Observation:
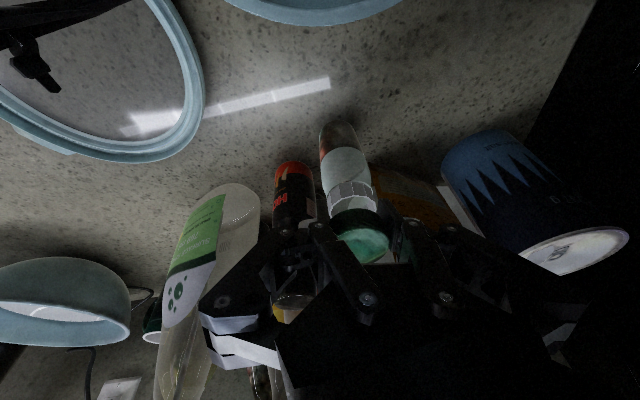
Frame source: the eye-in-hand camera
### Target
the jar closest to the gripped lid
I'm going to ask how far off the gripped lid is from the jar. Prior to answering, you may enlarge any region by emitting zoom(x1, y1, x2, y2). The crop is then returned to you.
zoom(300, 150, 400, 250)
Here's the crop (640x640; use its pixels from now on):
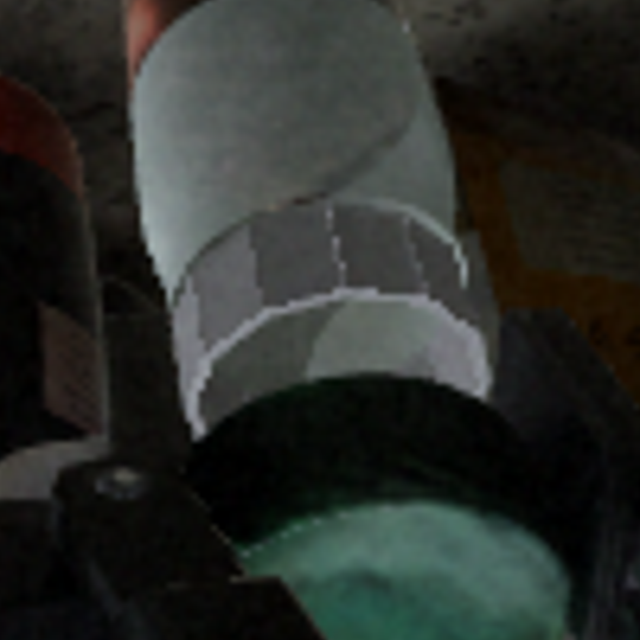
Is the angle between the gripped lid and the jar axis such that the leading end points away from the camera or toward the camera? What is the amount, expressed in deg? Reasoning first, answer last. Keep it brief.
Leading end at [346, 510]
10 mm back along its center line: [361, 581]
If it were straight, that would be at [362, 588]
The difference has a component of 5.8 px toward the camera
At about 5.14 px/mm, that's 5.8 / 5.14 = 1.1 mm
Its rear end leans asin(1.1 / 10) = 6° that way, so its leading end points away from the camera
Final answer: 6° away
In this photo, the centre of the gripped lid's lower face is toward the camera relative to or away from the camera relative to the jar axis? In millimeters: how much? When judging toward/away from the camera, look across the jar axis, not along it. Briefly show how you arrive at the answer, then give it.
Leading end at [346, 510], jar at [337, 395]
Gap along the axis ≈ 17.3 mm
Pushed straight on, it lands at [321, 389]
Its miss has a component of 9.0 px toward the camera
Scale that way ≈ 5.38 px/mm
Offset = 9.0 / 5.38 = 1.7 mm
Final answer: 1.7 mm toward
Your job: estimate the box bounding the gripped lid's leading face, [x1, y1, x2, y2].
[158, 368, 534, 629]
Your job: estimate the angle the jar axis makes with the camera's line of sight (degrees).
51
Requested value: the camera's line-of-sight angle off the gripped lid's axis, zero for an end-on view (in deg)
49
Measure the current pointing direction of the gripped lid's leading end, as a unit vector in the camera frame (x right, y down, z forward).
[-0.05, -0.65, 0.76]
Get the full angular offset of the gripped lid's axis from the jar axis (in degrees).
7
